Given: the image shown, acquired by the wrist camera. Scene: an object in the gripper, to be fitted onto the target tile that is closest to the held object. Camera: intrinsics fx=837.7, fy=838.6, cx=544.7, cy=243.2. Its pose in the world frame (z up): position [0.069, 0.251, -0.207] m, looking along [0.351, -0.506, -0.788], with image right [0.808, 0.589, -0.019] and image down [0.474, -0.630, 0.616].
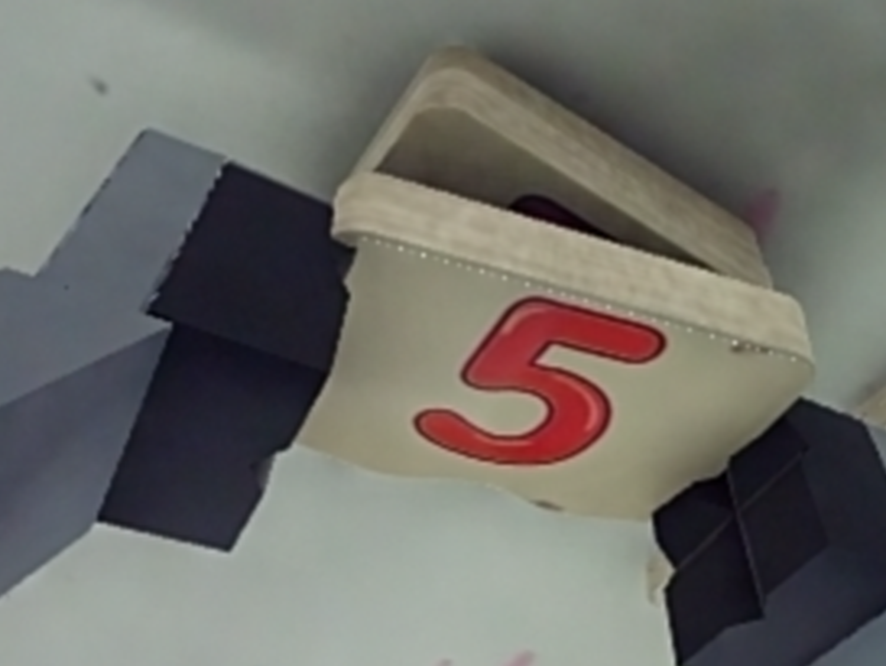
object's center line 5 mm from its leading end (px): (526, 402)
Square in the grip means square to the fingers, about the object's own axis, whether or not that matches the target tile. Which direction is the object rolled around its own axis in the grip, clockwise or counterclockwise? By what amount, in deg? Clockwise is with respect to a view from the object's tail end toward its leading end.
9° counterclockwise
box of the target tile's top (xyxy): [286, 109, 772, 467]
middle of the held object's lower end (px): (529, 350)
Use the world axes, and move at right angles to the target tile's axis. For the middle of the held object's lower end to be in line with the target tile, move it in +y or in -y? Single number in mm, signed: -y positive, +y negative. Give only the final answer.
0.3
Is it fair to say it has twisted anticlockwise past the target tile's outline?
Yes
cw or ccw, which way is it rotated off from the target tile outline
ccw
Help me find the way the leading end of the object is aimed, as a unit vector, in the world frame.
[-0.05, 0.11, -0.99]
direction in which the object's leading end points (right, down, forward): [0.05, -0.70, 0.71]
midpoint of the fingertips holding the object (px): (528, 346)
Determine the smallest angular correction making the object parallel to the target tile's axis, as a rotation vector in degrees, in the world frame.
[-6, -3, 0]
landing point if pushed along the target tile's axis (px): (530, 325)
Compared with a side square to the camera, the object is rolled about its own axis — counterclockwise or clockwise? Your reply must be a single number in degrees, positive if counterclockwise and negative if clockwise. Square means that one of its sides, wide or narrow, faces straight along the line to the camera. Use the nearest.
-17
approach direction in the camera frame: [0.02, -0.62, 0.79]
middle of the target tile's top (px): (525, 325)
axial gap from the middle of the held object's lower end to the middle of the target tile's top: 3.0 mm
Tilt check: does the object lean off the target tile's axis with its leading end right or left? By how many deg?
1° right
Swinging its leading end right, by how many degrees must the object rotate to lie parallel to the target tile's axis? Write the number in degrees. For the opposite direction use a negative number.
-1
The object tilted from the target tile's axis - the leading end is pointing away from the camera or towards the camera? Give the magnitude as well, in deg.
7° towards
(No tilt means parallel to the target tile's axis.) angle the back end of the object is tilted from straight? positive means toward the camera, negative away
-7°
